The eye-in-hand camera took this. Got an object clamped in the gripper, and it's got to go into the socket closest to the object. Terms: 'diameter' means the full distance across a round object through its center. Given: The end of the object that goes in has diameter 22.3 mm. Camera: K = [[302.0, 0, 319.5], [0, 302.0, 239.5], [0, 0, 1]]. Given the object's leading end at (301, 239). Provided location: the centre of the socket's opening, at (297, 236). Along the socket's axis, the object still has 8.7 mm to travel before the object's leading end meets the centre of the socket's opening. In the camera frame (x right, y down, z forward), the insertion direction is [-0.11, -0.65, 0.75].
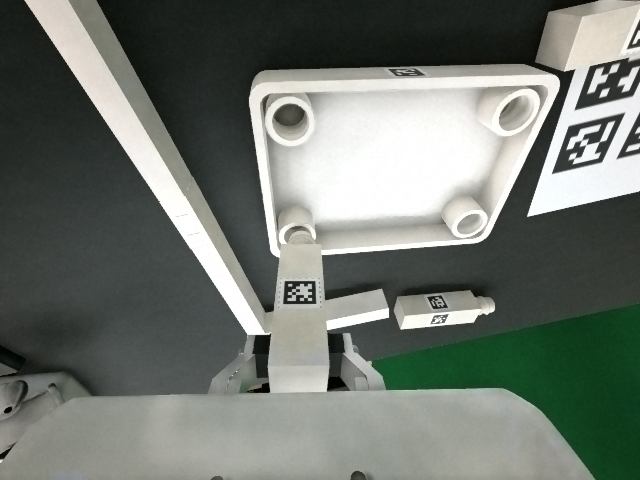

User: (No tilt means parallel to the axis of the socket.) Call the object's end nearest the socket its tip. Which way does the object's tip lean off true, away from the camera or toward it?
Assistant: Away
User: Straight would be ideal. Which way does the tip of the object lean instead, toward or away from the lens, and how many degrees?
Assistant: Away from the lens, 5°
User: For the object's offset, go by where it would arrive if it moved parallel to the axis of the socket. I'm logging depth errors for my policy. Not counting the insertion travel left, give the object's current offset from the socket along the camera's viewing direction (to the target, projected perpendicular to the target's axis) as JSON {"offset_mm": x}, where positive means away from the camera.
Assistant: {"offset_mm": -3.7}
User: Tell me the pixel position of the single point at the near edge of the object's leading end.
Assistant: (300, 230)
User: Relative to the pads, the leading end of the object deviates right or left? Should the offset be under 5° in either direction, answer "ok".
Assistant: ok
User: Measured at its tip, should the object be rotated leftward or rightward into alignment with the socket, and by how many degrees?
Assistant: Leftward, 4°
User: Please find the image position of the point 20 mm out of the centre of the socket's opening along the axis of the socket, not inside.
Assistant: (299, 252)
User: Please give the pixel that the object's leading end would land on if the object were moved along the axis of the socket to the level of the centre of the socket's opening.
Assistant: (300, 233)
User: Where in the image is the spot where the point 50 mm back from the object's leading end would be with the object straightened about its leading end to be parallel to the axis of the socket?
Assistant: (305, 284)
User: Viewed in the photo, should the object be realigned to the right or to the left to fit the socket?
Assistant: Left
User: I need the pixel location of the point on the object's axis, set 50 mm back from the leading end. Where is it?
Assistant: (300, 280)
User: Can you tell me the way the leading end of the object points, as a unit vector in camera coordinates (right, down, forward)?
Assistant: [-0.04, -0.58, 0.81]
